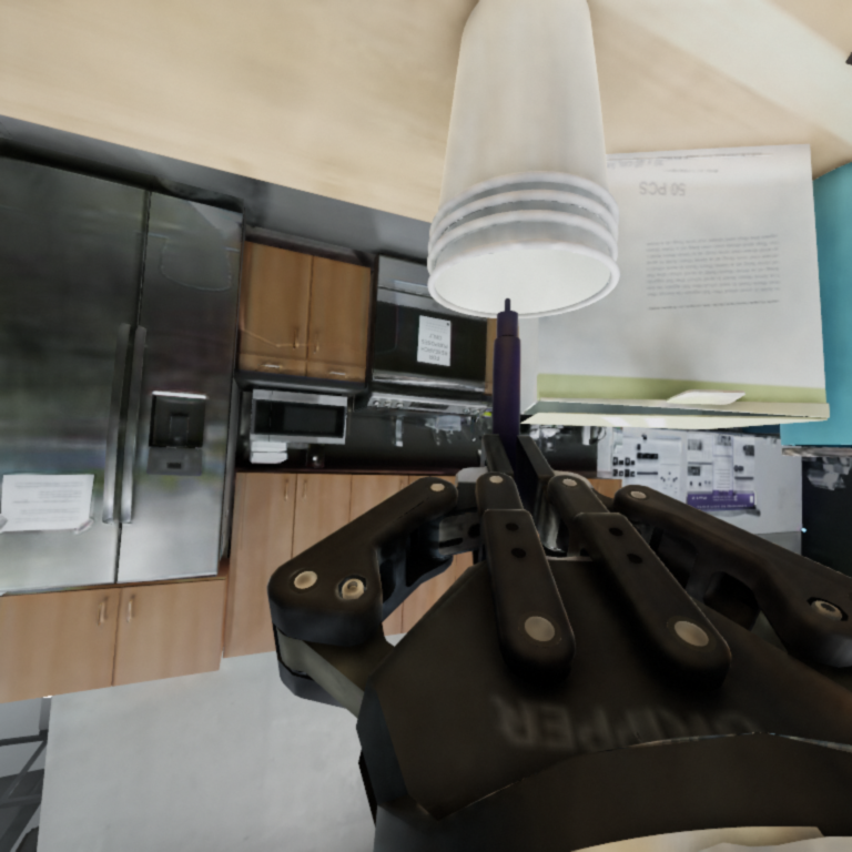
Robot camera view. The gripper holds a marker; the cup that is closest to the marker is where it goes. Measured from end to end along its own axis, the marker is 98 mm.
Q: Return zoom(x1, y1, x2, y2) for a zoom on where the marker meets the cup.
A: zoom(360, 80, 760, 480)
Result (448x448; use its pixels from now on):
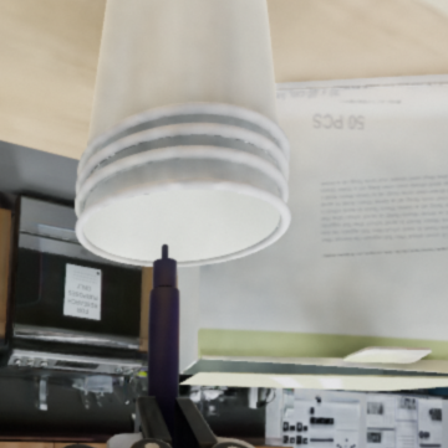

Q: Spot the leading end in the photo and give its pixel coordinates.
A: x=165, y=244

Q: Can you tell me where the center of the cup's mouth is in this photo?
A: x=177, y=235

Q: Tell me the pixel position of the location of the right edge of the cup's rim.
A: x=279, y=230

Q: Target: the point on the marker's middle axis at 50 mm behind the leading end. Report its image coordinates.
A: x=163, y=371

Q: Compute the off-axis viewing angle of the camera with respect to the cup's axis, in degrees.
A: 68 deg

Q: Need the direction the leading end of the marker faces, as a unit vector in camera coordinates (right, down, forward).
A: [0.03, -0.99, 0.10]

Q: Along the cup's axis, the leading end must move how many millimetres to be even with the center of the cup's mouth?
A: 3.3 mm

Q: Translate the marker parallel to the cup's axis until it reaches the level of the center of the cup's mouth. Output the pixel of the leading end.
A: x=165, y=235

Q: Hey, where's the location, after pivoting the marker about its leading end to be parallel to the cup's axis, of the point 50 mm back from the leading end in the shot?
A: x=162, y=371

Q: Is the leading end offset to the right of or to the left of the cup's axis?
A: left

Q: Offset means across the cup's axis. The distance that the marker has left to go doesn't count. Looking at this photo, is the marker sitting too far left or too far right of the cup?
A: It's sitting too far left.

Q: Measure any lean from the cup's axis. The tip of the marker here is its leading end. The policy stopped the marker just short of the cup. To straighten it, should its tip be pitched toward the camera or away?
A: Its tip should be pitched toward the camera.

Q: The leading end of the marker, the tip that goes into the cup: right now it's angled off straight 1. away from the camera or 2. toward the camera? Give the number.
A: 1

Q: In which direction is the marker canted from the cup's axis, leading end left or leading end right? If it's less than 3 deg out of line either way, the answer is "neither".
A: neither

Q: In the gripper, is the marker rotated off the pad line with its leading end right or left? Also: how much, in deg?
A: 0 deg

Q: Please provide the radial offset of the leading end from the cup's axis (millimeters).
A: 4.5 mm
